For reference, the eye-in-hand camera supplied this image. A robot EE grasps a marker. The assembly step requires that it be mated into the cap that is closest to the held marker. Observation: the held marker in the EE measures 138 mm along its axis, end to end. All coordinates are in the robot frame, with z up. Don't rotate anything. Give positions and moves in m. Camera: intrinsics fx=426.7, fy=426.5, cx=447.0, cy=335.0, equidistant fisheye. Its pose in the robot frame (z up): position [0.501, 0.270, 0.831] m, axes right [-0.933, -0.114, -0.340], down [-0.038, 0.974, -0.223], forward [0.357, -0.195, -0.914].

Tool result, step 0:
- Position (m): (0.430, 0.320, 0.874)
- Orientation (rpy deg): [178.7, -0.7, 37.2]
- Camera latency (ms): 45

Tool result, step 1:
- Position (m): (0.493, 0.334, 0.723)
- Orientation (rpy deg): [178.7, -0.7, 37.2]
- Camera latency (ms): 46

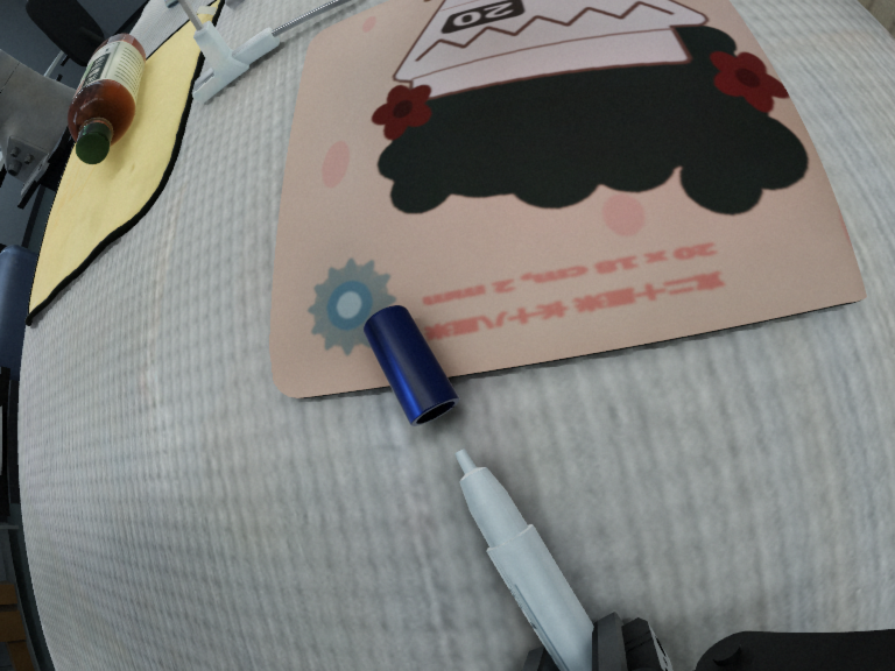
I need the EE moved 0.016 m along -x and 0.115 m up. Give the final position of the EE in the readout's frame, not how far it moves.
(0.477, 0.334, 0.838)

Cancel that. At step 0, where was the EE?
(0.430, 0.320, 0.874)
